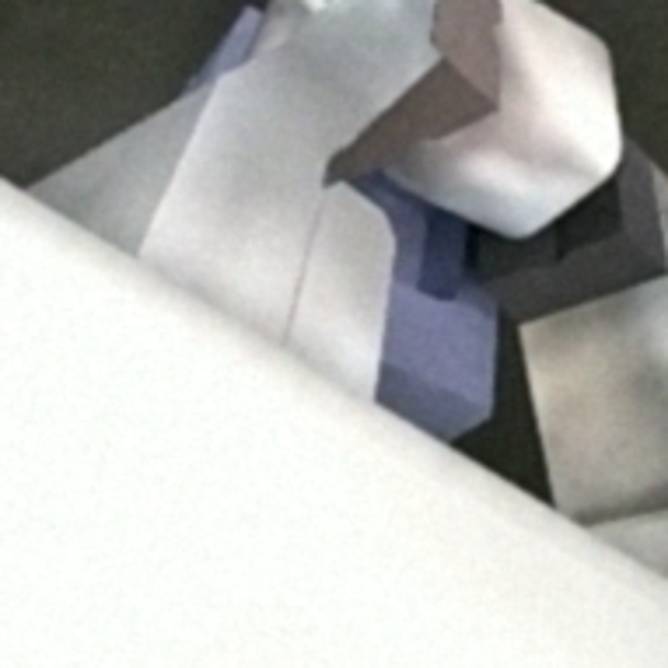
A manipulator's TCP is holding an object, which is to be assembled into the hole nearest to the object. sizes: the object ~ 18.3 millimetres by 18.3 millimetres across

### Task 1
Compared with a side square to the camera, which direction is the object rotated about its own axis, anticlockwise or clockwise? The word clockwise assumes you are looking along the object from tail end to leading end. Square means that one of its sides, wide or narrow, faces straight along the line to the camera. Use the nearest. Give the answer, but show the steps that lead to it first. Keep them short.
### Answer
Across its leading end, its midline runs from [384, 117] to [516, 181]
Square to the camera, that would run from [402, 88] to [505, 214]
So it's rolled about 33° anticlockwise
So: anticlockwise

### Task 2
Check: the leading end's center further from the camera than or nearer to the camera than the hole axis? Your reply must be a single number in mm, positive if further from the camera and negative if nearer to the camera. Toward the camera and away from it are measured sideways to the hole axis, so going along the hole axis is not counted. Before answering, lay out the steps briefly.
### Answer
Leading end at [452, 150], hole at [402, 203]
Gap along the axis ≈ 13.4 mm
Pushed straight in, it lands at [389, 210]
Its miss has a component of 14.0 px nearer to the camera
Scale that way ≈ 6.45 px/mm
Offset = 14.0 / 6.45 = 2.2 mm
So: -2.2
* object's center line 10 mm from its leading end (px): [506, 101]
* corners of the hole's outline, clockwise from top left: [352, 110], [472, 174], [458, 309], [313, 241]
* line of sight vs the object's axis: 47°
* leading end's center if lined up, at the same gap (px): [465, 144]
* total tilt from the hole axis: 2°
